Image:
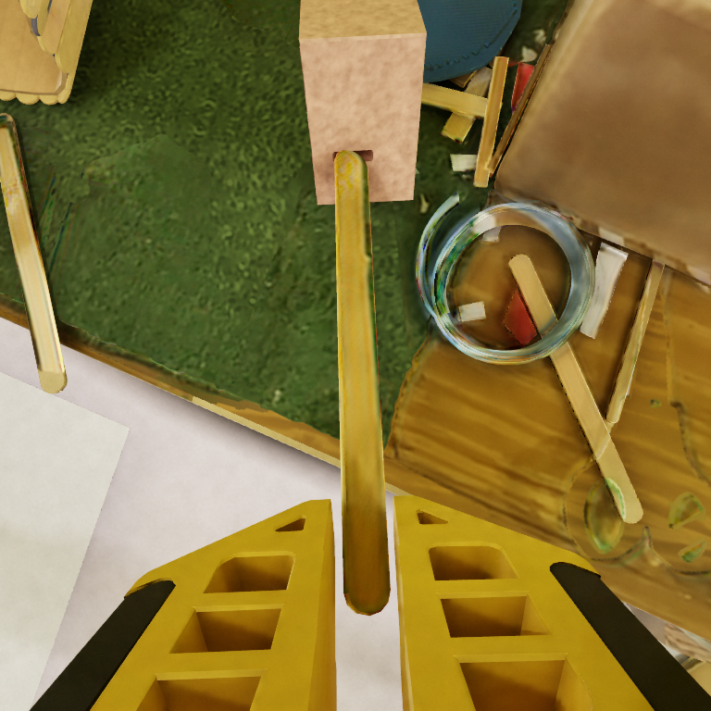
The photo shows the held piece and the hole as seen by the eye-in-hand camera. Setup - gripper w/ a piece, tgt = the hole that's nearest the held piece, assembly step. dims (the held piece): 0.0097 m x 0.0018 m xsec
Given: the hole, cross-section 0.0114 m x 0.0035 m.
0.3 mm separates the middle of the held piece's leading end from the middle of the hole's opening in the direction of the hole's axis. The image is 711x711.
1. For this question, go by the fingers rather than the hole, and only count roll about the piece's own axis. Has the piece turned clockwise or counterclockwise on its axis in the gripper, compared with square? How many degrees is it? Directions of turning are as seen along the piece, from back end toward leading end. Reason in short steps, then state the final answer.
Across its leading end, its midline runs from (339, 148) to (362, 156)
Square in the fingers, that would run from (338, 153) to (363, 151)
So it's rolled about 28° clockwise
Answer: Clockwise, 28°
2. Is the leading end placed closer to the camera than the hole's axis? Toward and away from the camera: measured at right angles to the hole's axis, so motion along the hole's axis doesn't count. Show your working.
Leading end at (350, 152), hole at (353, 156)
Gap along the axis ≈ 0.3 mm
Pushed straight in, it lands at (350, 151)
Its miss has a component of 5.0 px closer to the camera
Scale that way ≈ 3.28 px/mm
Offset = 5.0 / 3.28 = 1.5 mm
Answer: Yes
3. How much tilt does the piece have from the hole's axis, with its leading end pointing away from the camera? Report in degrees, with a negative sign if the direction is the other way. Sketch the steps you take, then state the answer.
Leading end at (350, 152)
50 mm back along its center line: (356, 313)
If it were straight, that would be at (359, 284)
The difference has a component of 33.1 px farther from the camera
At about 2.93 px/mm, that's 33.1 / 2.93 = 11.3 mm
Its back end leans asin(11.3 / 50) = 13° that way, so its leading end points closer to the camera
Answer: -13
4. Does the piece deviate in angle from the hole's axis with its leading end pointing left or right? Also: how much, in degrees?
Right, 1°
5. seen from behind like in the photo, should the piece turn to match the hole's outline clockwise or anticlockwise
anticlockwise
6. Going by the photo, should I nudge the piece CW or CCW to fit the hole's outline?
Nudge it 27° CCW.
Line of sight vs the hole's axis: 33°
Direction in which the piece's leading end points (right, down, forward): [-0.03, -0.93, 0.38]
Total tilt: 13°
